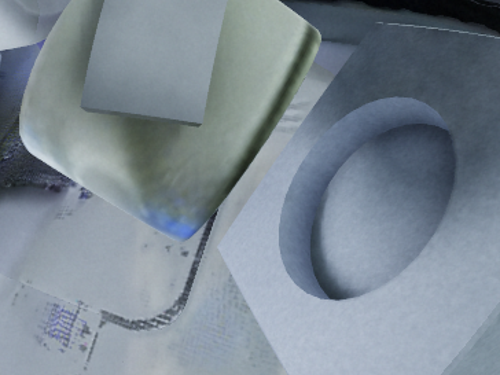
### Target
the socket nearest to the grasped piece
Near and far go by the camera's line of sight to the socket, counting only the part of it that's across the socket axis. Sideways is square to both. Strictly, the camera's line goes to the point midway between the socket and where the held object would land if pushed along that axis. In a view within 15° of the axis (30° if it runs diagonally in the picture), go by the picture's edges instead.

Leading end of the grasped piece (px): x=245, y=134
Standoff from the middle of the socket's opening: 27 mm
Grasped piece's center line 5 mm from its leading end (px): x=221, y=118
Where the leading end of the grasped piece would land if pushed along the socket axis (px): x=347, y=201

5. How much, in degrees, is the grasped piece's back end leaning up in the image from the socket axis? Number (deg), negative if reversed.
0
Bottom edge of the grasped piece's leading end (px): x=179, y=236
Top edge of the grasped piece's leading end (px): x=317, y=34

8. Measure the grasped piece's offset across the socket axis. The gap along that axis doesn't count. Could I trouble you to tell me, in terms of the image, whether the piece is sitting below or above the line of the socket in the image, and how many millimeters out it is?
Below, 3 mm
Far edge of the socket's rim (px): x=304, y=156
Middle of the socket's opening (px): x=355, y=189
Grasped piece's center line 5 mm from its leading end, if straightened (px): x=222, y=119

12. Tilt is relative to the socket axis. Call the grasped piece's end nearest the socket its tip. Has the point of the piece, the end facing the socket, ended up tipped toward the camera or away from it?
Toward the camera
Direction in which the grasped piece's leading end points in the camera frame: [0.79, 0.50, 0.37]
